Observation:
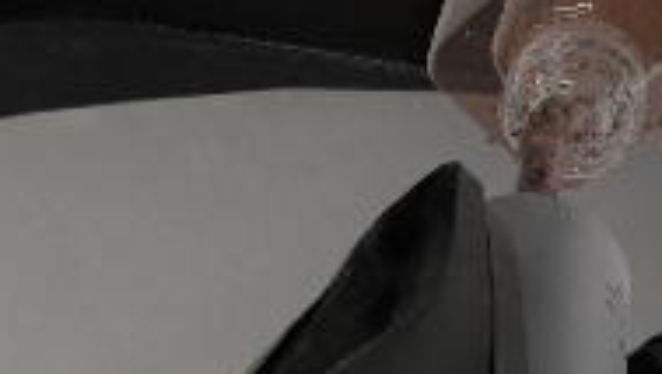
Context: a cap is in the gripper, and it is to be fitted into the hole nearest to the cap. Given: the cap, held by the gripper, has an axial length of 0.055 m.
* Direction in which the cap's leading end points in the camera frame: [0.10, -0.44, 0.89]
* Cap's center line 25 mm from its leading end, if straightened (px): [490, 312]
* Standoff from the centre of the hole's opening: 0.0028 m
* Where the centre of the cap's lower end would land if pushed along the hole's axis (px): [551, 106]
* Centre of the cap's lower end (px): [546, 124]

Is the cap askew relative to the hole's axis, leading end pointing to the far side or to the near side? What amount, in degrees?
Far side, 9 degrees

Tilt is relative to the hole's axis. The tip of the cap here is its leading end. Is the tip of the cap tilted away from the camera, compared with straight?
Yes

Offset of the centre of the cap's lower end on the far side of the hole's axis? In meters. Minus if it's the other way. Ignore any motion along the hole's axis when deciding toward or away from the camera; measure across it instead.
-0.0017

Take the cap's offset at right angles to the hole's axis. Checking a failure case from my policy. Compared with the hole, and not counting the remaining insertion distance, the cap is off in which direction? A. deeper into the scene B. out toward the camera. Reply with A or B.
B
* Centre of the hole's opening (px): [566, 128]

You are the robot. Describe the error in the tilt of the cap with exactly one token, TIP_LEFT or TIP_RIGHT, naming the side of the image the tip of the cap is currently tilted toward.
TIP_LEFT

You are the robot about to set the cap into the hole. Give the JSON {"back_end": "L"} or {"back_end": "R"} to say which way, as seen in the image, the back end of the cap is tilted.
{"back_end": "R"}
